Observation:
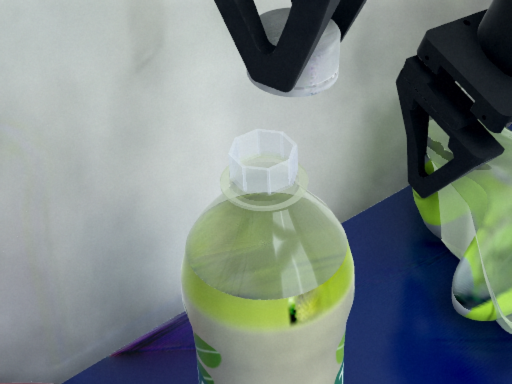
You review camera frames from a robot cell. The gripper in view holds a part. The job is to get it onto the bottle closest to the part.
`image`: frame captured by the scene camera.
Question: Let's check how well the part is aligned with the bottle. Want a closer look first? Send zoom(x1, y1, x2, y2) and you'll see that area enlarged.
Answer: zoom(160, 0, 420, 260)
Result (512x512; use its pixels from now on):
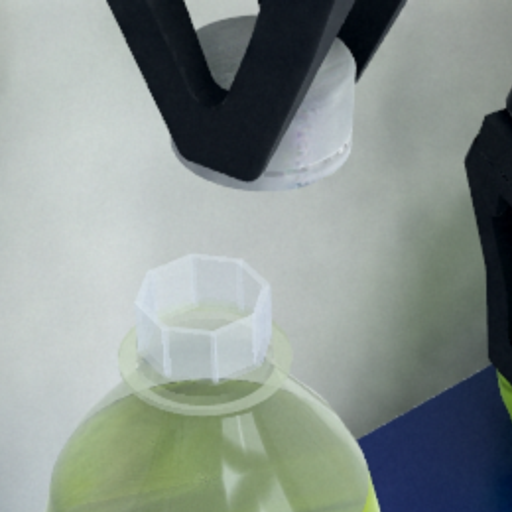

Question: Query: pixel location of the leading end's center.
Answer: [260, 139]

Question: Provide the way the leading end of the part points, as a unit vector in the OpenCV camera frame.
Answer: [-0.02, 0.77, 0.64]

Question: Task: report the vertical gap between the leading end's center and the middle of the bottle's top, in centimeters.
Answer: 3.4 cm

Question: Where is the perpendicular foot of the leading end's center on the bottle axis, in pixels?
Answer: [193, 138]

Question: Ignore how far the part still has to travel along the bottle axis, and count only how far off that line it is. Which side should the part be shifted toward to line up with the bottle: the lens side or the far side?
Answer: the far side

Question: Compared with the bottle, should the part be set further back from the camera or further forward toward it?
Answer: Further back

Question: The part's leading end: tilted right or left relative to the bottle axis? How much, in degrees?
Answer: left, 4°
